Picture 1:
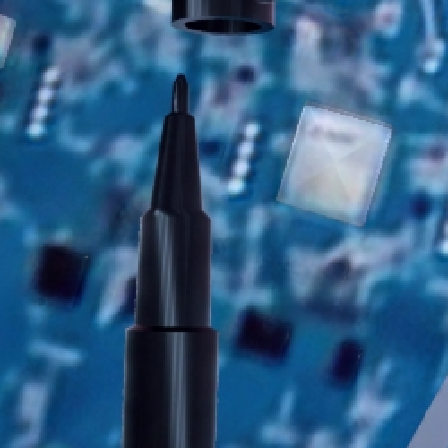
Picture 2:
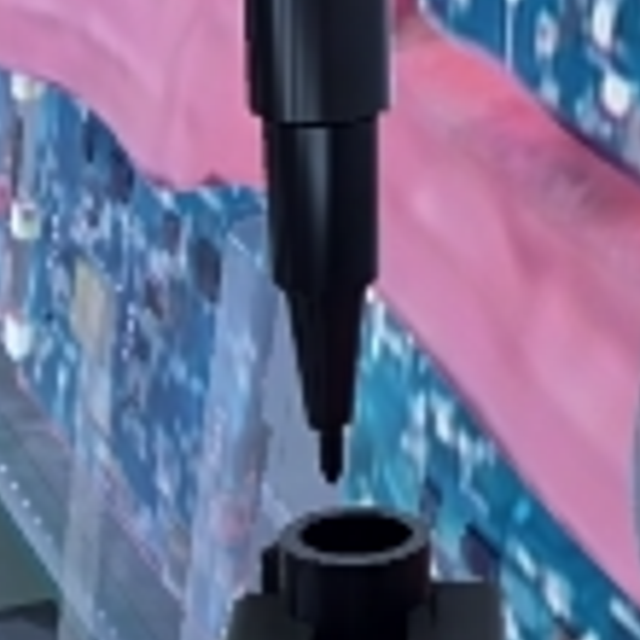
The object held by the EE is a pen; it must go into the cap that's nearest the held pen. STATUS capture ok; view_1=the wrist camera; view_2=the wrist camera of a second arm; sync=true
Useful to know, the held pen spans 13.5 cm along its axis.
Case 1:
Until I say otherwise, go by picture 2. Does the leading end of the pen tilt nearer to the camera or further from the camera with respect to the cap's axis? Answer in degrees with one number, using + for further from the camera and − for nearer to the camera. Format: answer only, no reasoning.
0

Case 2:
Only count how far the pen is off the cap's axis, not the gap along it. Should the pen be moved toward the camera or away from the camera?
away from the camera

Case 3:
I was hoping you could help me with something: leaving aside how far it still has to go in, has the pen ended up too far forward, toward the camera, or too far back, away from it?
forward
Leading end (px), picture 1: (181, 74)
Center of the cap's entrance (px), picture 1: (222, 25)
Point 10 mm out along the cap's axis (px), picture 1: (218, 118)
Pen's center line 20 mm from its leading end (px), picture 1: (174, 267)
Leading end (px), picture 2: (332, 484)
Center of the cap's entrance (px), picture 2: (355, 535)
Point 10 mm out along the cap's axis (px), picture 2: (350, 405)
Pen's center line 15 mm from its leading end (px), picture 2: (325, 275)
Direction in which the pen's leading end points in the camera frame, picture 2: [0.01, 0.99, 0.15]
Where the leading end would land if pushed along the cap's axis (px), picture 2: (335, 561)
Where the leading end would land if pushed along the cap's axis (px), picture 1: (183, 19)
